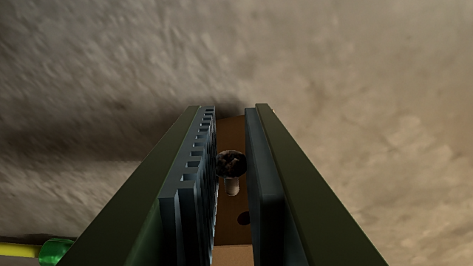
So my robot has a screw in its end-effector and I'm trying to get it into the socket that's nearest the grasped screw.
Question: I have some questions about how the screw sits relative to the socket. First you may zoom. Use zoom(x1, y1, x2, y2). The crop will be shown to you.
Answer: zoom(150, 130, 270, 250)
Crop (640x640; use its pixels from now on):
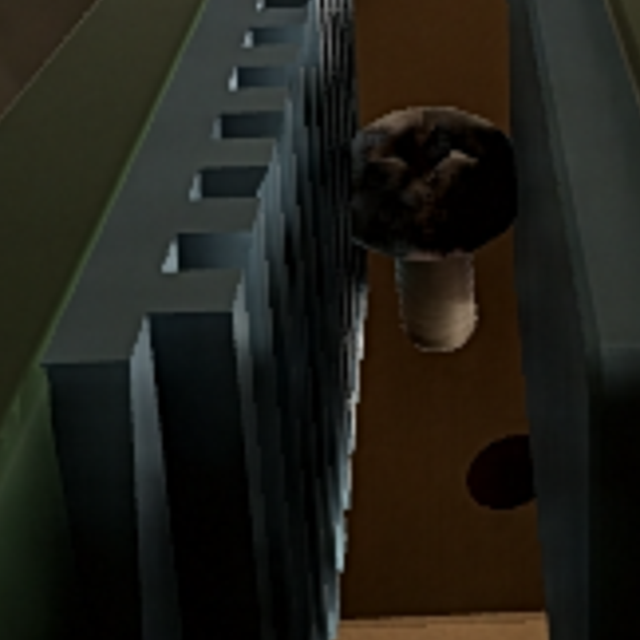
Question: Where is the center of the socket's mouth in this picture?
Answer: (509, 471)
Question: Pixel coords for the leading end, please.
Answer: (439, 326)
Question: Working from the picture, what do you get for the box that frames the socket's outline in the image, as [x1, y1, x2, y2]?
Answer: [467, 435, 553, 509]
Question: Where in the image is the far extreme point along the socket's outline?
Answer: (496, 440)
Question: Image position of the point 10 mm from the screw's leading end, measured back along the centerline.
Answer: (428, 196)
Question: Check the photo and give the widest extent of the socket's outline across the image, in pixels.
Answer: 92 px
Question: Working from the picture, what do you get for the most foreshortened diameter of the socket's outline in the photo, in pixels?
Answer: 69 px
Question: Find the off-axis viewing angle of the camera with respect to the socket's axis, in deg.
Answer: 43°
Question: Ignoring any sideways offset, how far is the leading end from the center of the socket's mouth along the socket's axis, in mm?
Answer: 15 mm
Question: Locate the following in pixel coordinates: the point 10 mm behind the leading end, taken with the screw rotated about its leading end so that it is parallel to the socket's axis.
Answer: (380, 192)
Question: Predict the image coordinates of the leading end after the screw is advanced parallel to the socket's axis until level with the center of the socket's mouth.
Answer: (515, 501)
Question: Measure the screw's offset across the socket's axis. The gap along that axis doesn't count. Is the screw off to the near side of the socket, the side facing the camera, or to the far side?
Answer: near
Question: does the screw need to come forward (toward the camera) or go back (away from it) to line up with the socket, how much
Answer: back, 2 mm
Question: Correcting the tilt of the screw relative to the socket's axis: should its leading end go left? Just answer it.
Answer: no
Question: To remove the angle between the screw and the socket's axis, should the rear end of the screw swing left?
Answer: yes
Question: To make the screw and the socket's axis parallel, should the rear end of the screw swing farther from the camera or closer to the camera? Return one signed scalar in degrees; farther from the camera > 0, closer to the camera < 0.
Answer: 9
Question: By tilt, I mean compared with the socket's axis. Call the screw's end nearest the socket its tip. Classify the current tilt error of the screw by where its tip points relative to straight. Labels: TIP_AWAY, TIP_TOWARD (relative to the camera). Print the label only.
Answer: TIP_AWAY
